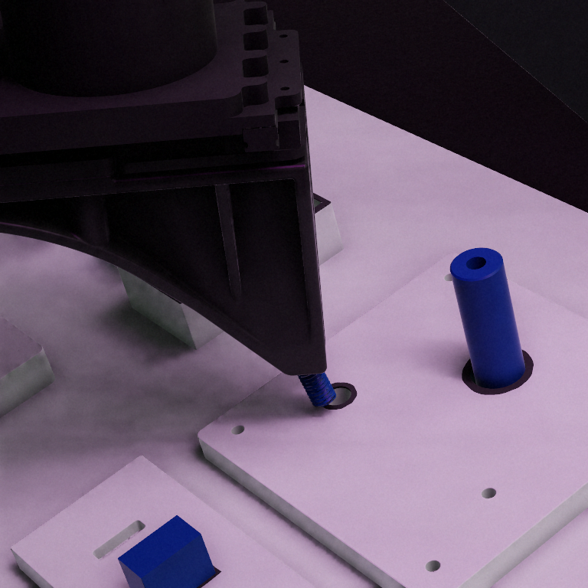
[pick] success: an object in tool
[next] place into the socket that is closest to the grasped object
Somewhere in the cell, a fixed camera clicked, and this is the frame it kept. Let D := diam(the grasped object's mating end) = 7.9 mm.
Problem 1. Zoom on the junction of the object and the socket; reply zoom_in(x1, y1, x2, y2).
zoom_in(290, 360, 390, 460)
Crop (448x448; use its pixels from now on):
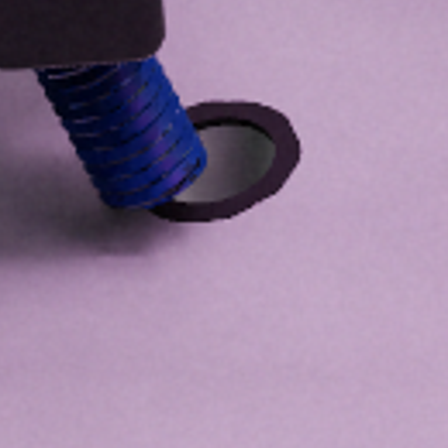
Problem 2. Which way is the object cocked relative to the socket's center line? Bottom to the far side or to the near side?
near side
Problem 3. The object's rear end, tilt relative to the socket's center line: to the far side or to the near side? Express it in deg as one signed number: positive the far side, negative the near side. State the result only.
10
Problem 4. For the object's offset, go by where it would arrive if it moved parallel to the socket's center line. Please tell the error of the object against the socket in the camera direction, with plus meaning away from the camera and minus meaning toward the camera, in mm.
-4.9 mm
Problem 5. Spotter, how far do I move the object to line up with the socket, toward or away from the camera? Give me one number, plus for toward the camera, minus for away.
-4.9 mm
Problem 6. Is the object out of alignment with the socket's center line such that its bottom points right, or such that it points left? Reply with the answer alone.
right
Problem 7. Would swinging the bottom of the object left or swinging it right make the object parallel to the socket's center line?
left
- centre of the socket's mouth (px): (212, 160)
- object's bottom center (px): (155, 177)
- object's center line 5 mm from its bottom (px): (124, 120)
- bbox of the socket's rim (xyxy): [150, 117, 275, 203]
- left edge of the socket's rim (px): (151, 178)
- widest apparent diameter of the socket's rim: 127 px
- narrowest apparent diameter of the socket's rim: 80 px
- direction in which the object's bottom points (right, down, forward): [0.41, 0.80, 0.44]
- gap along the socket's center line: 4.0 mm
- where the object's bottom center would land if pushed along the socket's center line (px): (168, 221)
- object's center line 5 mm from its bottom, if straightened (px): (138, 123)
